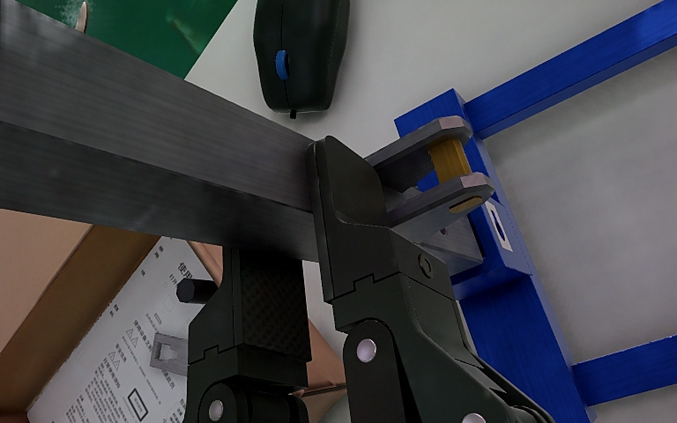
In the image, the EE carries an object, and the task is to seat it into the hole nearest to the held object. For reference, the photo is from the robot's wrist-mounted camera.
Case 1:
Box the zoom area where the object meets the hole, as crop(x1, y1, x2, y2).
crop(370, 180, 550, 360)
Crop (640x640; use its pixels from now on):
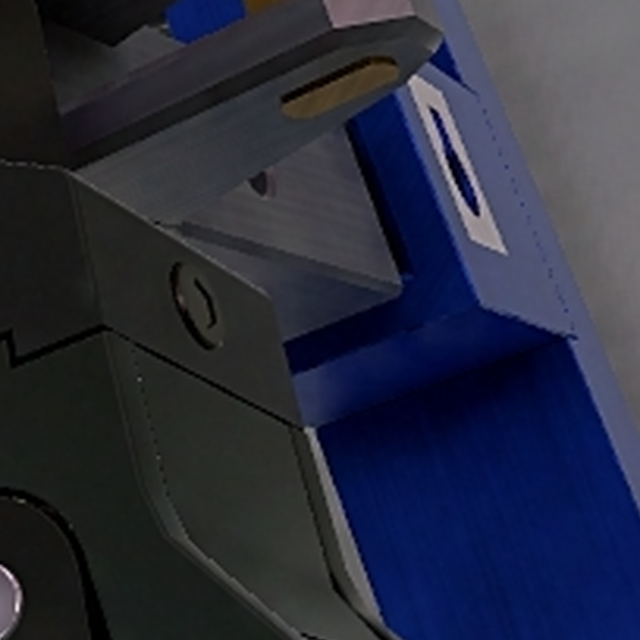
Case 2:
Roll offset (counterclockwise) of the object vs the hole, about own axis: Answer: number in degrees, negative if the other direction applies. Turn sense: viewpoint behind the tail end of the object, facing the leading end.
0
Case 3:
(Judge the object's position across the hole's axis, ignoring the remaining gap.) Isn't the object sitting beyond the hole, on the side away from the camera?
No
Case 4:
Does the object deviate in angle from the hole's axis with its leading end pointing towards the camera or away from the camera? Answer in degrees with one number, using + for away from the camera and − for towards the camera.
-4
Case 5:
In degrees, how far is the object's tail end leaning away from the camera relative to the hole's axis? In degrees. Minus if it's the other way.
4
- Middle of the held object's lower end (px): (284, 238)
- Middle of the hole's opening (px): (277, 216)
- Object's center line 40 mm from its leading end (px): (99, 181)
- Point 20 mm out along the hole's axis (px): (207, 190)
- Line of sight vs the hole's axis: 20°
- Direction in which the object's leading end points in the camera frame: [0.55, 0.17, 0.82]
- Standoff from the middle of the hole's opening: 4.5 mm
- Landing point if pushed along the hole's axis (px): (299, 243)
